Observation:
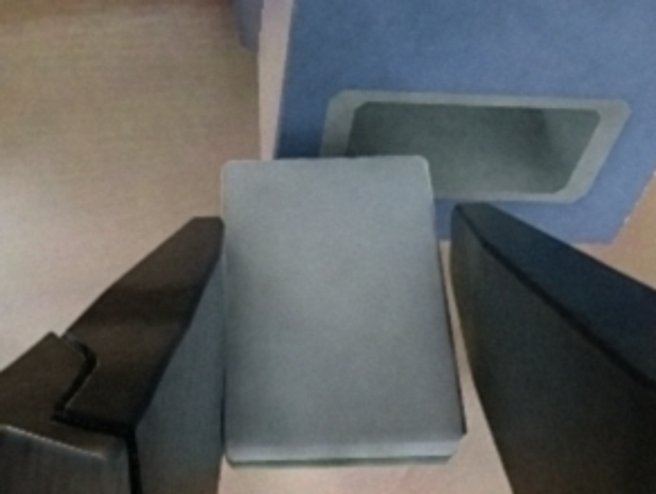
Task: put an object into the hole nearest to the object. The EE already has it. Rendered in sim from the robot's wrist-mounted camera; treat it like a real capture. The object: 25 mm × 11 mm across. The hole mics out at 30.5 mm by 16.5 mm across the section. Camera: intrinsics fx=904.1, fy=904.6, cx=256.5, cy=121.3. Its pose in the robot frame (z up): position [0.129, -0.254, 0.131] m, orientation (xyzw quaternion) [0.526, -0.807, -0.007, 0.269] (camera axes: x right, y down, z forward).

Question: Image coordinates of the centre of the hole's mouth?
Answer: (465, 150)
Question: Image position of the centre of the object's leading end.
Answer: (322, 177)
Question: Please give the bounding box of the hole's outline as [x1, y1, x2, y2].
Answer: [337, 100, 605, 194]
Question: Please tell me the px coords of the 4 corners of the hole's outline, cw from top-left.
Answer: (356, 100), (605, 109), (562, 194), (337, 187)
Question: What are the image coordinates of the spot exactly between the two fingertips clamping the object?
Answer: (325, 241)
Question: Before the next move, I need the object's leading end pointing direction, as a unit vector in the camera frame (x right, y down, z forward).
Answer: [-0.02, -0.83, 0.56]
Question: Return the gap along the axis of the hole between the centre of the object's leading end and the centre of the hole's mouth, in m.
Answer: 0.0027
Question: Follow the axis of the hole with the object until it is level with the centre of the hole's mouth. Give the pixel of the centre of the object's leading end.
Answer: (320, 160)
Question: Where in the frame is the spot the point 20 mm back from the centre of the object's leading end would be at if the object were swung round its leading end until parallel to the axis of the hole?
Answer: (334, 317)
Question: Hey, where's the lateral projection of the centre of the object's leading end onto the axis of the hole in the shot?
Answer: (469, 166)
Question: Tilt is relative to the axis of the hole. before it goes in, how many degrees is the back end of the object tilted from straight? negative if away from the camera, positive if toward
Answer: -8°
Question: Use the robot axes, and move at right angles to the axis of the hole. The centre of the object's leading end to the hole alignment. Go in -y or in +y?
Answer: -y
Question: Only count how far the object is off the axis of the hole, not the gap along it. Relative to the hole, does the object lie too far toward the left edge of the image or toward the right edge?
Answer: It lies too far toward the left edge.
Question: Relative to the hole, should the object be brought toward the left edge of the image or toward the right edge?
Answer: It should be brought toward the right edge.
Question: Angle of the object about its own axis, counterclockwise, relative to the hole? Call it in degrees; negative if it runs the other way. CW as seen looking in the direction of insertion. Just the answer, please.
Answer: +5
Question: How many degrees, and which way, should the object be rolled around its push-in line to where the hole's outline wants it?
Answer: 5° clockwise.
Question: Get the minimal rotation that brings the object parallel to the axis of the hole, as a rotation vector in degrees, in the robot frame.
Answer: [2, 7, -4]
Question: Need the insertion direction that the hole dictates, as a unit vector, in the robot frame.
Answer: [0.33, -0.50, -0.80]
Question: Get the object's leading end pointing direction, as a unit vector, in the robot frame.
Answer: [0.46, -0.50, -0.73]
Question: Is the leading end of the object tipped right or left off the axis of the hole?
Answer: right
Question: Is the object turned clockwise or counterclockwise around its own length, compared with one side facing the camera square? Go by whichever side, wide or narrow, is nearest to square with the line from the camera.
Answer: clockwise
